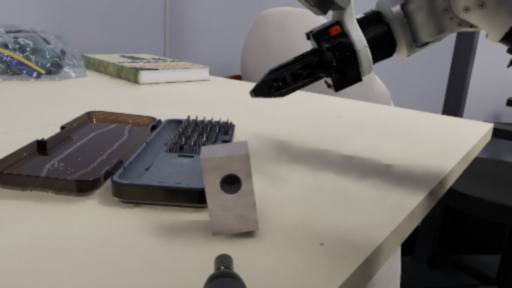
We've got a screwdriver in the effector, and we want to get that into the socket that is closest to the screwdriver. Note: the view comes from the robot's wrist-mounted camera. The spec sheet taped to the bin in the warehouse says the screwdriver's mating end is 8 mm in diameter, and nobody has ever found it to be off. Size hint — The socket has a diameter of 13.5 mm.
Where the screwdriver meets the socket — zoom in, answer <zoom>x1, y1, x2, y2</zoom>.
<zoom>110, 88, 310, 288</zoom>
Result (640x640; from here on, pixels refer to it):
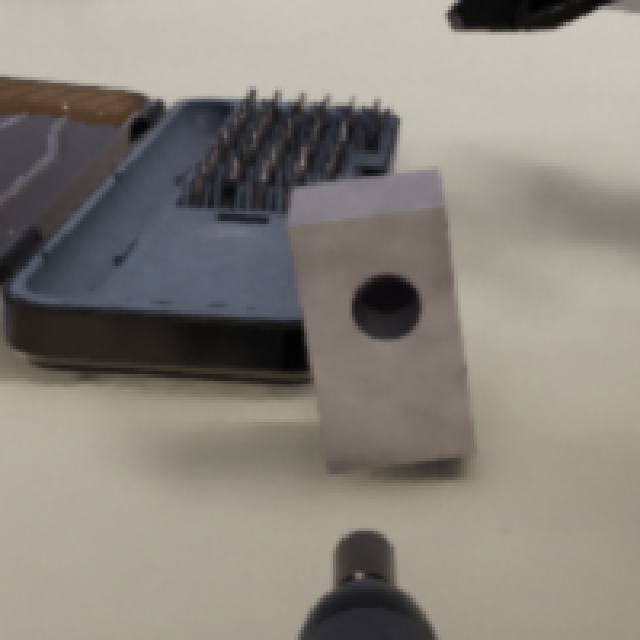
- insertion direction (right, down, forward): [-0.06, -0.28, 0.96]
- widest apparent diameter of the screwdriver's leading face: 62 px
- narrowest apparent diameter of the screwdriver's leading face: 57 px
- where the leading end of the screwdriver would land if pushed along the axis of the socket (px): (368, 267)
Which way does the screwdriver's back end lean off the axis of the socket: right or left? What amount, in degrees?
right, 1 deg
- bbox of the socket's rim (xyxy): [351, 274, 421, 340]
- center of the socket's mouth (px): (386, 307)
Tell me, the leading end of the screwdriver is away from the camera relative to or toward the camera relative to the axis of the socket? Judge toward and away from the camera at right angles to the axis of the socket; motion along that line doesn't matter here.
toward
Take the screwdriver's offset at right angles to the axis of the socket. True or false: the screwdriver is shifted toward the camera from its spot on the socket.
True
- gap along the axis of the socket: 101.8 mm
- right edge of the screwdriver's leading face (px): (395, 555)
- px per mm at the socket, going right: 5.2
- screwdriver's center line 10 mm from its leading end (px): (365, 601)
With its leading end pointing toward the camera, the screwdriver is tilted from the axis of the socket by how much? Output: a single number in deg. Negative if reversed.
-2
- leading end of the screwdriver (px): (363, 556)
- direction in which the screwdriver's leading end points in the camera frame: [-0.08, -0.25, 0.97]
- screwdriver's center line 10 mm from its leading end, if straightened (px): (363, 604)
